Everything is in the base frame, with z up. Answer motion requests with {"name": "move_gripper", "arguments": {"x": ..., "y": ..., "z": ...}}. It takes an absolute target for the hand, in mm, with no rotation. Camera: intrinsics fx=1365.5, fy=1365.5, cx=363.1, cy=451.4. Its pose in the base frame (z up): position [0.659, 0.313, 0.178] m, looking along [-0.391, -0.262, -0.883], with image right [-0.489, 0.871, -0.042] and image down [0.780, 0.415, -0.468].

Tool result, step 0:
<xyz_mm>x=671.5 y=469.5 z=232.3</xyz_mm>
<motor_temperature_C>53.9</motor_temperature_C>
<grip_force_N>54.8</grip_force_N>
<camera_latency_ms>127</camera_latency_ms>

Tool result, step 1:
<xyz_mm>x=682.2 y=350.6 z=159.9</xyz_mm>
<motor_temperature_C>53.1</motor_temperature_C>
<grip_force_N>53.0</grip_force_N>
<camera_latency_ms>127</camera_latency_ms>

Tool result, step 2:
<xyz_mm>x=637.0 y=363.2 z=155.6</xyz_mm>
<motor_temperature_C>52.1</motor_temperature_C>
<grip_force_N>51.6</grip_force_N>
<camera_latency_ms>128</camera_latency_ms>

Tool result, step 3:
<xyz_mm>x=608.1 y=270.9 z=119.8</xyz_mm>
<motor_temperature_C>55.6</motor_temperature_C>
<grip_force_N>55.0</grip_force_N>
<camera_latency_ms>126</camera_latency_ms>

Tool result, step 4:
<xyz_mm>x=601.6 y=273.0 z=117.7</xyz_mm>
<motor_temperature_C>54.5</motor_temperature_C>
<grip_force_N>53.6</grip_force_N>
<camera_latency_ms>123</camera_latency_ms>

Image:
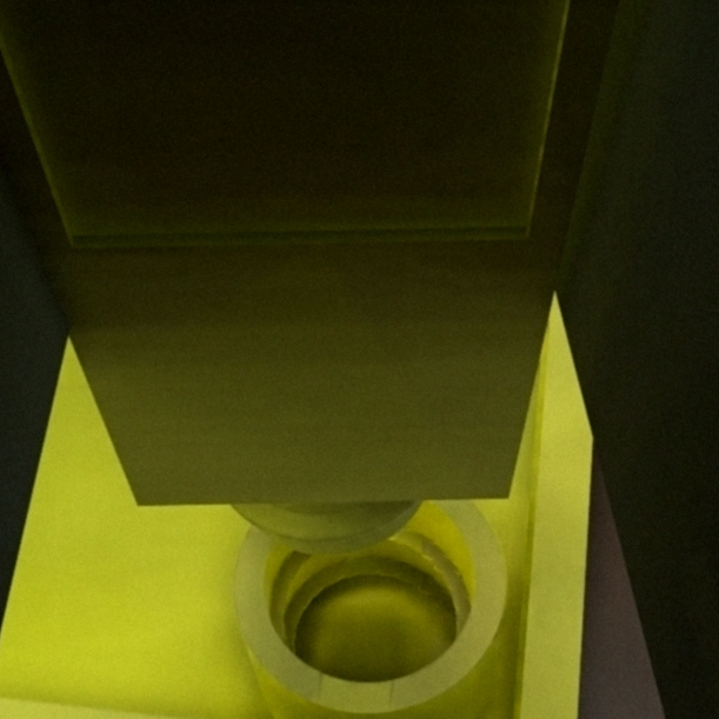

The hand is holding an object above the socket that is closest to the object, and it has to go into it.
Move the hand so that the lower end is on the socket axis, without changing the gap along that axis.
{"name": "move_gripper", "arguments": {"x": 602.3, "y": 276.5, "z": 117.7}}
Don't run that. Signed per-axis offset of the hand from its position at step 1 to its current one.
x=-80.6 y=-77.6 z=-42.2
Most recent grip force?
53.6 N
